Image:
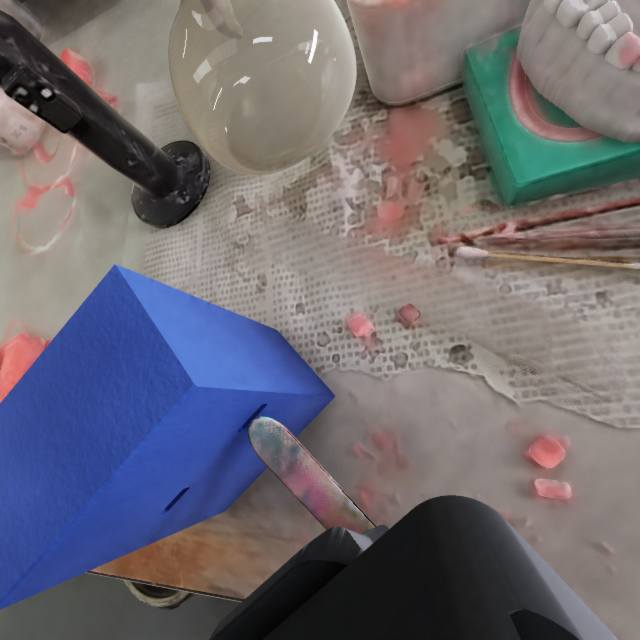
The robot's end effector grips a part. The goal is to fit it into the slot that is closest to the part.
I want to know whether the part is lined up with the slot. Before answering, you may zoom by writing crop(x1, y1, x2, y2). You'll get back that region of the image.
crop(160, 370, 360, 570)
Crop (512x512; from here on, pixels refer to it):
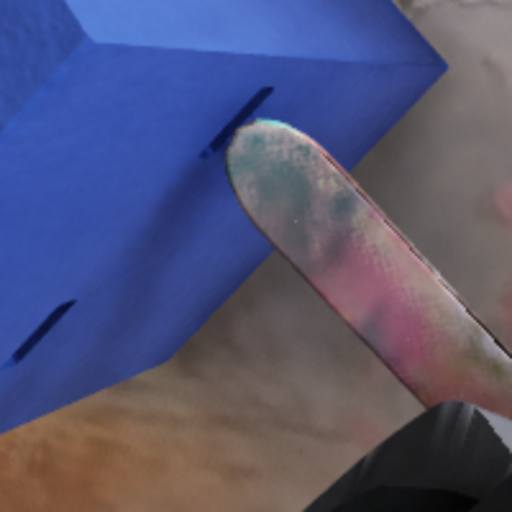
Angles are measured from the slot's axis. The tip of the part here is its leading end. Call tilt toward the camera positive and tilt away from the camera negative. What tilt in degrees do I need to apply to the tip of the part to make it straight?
-21°
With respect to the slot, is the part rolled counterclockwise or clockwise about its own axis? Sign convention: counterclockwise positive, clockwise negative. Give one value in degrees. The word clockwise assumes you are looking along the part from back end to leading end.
-12
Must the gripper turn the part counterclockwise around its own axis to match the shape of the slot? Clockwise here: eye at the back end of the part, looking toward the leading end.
yes
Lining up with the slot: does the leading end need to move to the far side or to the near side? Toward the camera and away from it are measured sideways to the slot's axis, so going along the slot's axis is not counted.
far side
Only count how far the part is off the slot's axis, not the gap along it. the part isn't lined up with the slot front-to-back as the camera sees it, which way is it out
forward, toward the camera
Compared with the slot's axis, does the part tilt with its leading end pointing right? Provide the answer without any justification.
no
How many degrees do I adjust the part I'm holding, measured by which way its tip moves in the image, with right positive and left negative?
7°
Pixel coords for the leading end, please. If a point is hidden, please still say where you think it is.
(236, 129)
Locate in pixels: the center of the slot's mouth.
(235, 123)
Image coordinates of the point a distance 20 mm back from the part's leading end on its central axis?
(350, 252)
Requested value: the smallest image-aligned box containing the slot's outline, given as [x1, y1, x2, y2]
[193, 86, 276, 160]
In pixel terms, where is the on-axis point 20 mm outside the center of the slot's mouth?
(331, 257)
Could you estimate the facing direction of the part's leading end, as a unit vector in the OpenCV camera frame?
[-0.69, -0.72, 0.06]
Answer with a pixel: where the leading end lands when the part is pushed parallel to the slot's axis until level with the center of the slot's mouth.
(228, 119)
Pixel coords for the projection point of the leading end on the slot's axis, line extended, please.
(242, 133)
